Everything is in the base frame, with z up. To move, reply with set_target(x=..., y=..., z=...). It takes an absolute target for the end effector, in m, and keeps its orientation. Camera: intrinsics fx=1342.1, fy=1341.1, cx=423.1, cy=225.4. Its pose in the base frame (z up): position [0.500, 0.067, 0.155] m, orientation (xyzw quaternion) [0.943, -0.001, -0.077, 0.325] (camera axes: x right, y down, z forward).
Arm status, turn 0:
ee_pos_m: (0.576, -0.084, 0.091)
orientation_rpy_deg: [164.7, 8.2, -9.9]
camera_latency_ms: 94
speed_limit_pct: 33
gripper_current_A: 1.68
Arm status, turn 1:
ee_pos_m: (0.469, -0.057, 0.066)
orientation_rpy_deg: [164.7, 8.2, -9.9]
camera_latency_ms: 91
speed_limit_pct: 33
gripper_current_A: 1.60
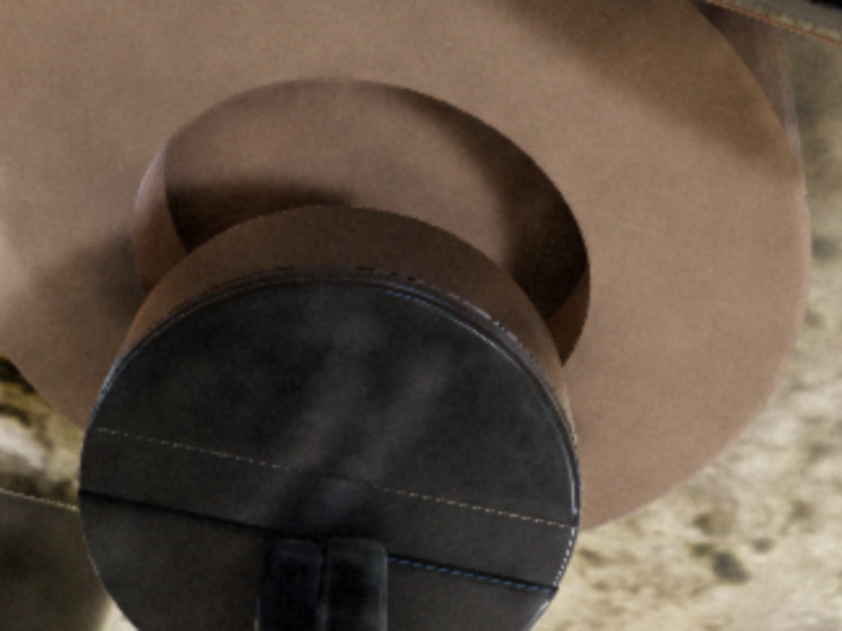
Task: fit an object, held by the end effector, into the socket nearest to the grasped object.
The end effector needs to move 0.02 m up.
set_target(x=0.469, y=-0.057, z=0.086)

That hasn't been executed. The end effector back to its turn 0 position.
set_target(x=0.576, y=-0.084, z=0.091)

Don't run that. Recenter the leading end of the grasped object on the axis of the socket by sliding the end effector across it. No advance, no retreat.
set_target(x=0.471, y=-0.042, z=0.066)
